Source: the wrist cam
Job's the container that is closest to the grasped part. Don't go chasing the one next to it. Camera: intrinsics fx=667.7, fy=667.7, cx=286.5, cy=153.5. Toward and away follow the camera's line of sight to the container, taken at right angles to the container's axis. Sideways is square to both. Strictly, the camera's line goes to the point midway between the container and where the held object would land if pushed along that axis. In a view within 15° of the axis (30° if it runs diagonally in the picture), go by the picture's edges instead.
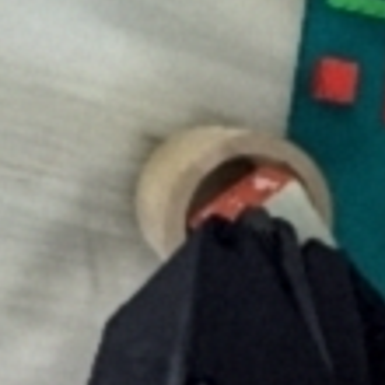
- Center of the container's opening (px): [253, 222]
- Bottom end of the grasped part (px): [249, 230]
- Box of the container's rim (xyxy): [186, 154, 315, 289]
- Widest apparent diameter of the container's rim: 136 px
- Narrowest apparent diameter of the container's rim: 126 px
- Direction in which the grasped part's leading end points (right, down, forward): [-0.37, -0.08, 0.93]

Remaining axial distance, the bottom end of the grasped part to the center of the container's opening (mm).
Unclear from this far: probably 0 to 18 mm. A closer look would settle it.
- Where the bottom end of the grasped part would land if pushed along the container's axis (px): [247, 229]

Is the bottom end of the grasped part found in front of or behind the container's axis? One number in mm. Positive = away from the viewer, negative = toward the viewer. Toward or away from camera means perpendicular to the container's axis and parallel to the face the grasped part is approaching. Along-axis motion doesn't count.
-0.4
